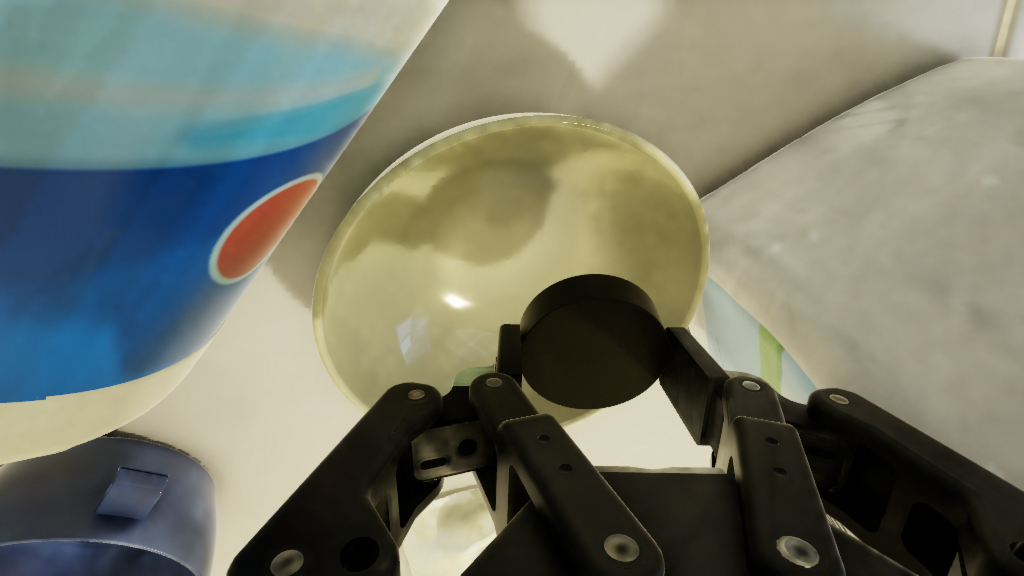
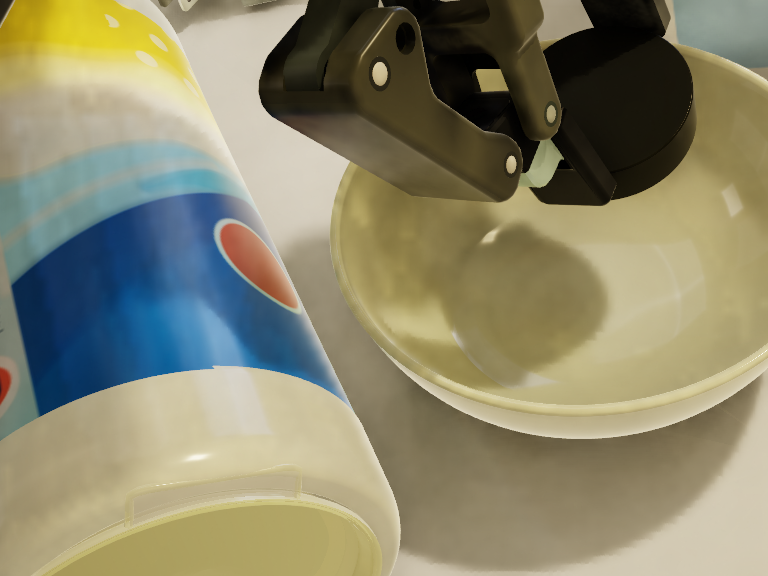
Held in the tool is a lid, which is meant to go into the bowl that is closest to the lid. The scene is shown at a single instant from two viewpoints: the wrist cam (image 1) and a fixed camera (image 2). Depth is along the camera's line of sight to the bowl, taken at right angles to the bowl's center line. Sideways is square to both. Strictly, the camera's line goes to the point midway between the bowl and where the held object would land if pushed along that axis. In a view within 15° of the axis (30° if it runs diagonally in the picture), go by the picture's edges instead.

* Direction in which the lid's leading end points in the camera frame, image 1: [0.00, -0.57, 0.82]
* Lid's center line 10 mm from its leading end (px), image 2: (601, 106)
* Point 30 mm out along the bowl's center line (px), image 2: (569, 118)
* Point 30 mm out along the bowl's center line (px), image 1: (550, 380)
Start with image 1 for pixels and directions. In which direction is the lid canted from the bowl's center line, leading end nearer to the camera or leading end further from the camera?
Further
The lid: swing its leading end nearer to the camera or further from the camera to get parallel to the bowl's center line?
Nearer
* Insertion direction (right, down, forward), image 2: [0.18, 0.62, 0.76]
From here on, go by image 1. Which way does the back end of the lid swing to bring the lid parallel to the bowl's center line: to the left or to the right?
Right
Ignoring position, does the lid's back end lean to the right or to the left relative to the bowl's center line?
Left
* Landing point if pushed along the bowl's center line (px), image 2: (607, 149)
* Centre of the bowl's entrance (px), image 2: (575, 198)
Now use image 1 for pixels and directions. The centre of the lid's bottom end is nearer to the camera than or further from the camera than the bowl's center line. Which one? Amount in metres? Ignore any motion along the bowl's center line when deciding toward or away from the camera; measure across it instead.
0.0102 m further
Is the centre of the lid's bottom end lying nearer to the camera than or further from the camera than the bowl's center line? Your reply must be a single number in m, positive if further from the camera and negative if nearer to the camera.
0.0102
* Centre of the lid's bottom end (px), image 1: (588, 331)
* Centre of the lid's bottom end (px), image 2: (606, 126)
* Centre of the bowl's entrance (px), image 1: (525, 318)
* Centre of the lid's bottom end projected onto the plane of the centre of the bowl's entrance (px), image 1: (579, 315)
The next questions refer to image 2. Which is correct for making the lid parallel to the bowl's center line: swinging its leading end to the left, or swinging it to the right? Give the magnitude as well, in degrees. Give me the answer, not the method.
7 degrees left
